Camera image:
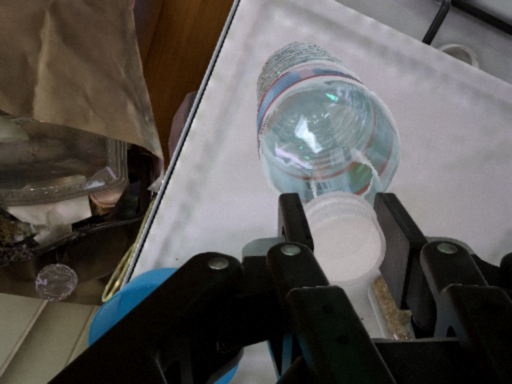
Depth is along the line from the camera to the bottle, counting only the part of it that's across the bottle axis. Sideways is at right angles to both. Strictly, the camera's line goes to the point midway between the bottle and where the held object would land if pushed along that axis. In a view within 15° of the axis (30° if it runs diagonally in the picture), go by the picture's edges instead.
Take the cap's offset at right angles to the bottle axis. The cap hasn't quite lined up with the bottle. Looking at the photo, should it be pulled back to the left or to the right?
It should be pulled back to the right.
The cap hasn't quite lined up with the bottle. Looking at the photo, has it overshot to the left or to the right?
It has overshot to the left.
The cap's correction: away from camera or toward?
Toward the camera.
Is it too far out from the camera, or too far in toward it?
Too far out from the camera, 2.9 mm.
